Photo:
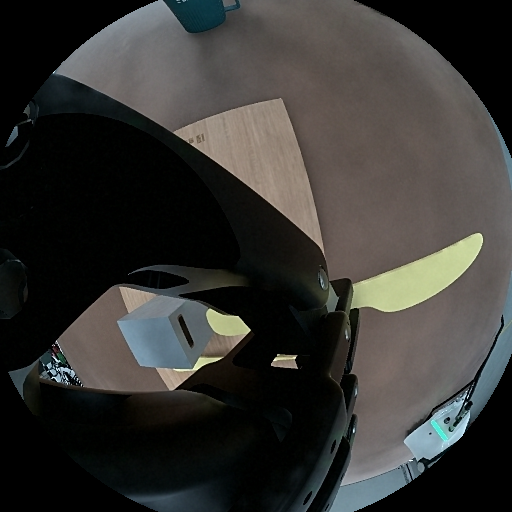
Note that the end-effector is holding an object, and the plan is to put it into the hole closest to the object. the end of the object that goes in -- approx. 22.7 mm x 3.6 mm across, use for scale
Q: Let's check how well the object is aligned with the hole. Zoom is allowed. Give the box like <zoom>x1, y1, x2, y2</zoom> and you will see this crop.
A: <zoom>120, 260, 260, 400</zoom>
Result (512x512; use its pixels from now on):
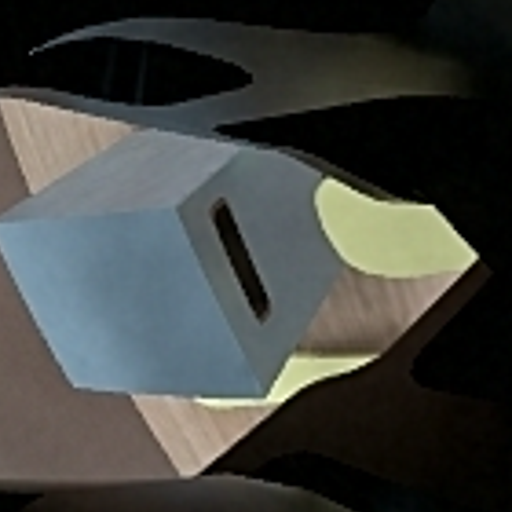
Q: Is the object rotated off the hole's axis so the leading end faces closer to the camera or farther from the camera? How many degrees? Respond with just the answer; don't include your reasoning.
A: Farther, 16°
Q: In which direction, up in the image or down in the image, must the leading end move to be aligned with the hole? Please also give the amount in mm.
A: Down, 5 mm
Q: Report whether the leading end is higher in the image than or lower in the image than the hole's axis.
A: Higher
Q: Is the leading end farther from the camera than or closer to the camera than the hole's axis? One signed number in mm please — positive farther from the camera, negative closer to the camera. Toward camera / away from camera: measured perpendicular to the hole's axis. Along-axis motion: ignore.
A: -8
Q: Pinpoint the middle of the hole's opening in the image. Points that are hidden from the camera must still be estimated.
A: [241, 262]
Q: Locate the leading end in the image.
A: [327, 229]
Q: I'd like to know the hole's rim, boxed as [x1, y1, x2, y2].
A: [210, 200, 270, 322]
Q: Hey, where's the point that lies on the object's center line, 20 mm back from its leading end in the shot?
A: [415, 217]
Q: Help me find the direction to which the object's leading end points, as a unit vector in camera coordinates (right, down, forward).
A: [-0.87, 0.29, 0.40]
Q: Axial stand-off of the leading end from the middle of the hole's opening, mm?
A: 26 mm
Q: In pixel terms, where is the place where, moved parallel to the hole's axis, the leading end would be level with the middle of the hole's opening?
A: [216, 241]
